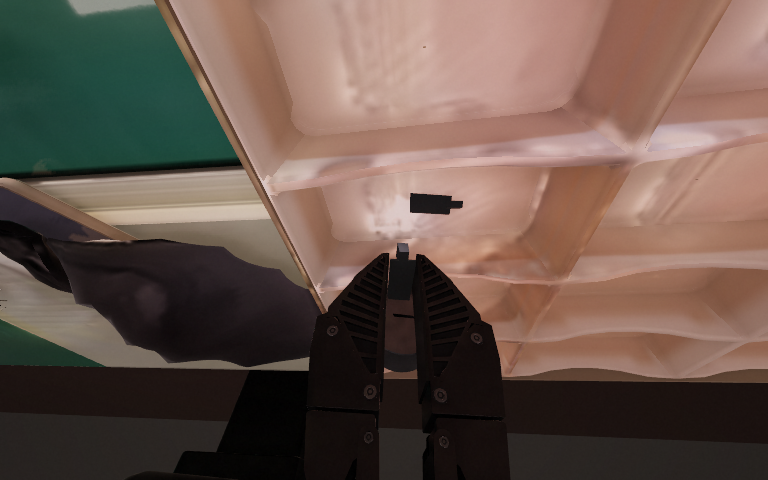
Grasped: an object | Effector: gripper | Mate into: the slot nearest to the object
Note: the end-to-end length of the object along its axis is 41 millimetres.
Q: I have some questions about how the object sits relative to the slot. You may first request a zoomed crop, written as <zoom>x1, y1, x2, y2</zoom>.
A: <zoom>340, 230, 460, 350</zoom>
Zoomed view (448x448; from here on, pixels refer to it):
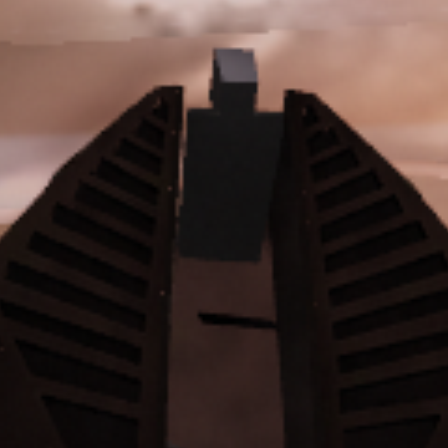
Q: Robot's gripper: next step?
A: Tilt the object's back end 11° closer to the camera, pivoting on its leading end. Move the object 5 mm right and 4 mm farther from the camera. Then slide it straight in.
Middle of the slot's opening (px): (237,321)
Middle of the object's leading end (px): (217,262)
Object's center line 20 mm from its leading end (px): (227,169)
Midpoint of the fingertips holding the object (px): (228,155)
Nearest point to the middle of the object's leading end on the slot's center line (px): (250,246)
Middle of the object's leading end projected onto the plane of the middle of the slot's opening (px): (207,336)
